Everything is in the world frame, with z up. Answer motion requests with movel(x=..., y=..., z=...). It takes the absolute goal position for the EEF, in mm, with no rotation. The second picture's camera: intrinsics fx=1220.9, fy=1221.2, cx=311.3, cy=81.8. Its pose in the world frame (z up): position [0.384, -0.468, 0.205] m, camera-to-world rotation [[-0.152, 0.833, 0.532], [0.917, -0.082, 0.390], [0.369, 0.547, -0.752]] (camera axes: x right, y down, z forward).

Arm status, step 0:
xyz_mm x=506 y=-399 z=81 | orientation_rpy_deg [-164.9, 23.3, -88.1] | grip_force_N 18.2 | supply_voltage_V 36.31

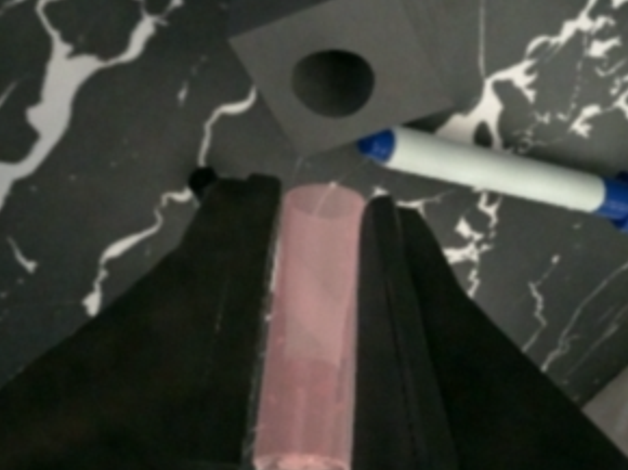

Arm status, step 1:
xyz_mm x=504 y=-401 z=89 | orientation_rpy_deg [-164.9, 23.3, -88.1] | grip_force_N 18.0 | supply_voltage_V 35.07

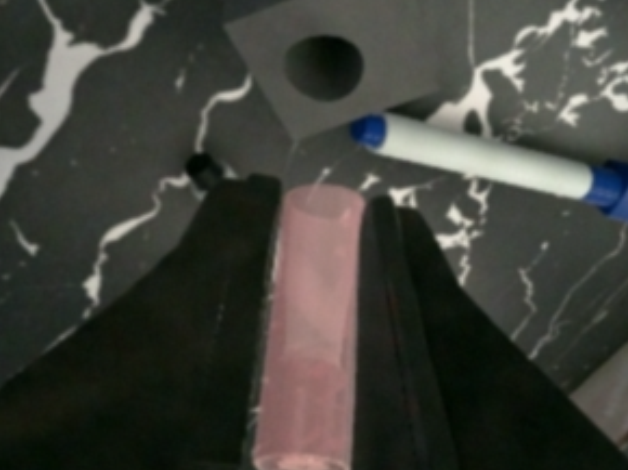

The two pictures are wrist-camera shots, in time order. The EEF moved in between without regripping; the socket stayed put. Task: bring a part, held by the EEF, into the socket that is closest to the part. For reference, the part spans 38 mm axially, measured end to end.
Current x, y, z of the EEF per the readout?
x=504 y=-401 z=89
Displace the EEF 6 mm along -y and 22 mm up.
movel(x=504, y=-407, z=111)
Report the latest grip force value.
18.0 N
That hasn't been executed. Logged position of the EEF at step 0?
x=506 y=-399 z=81
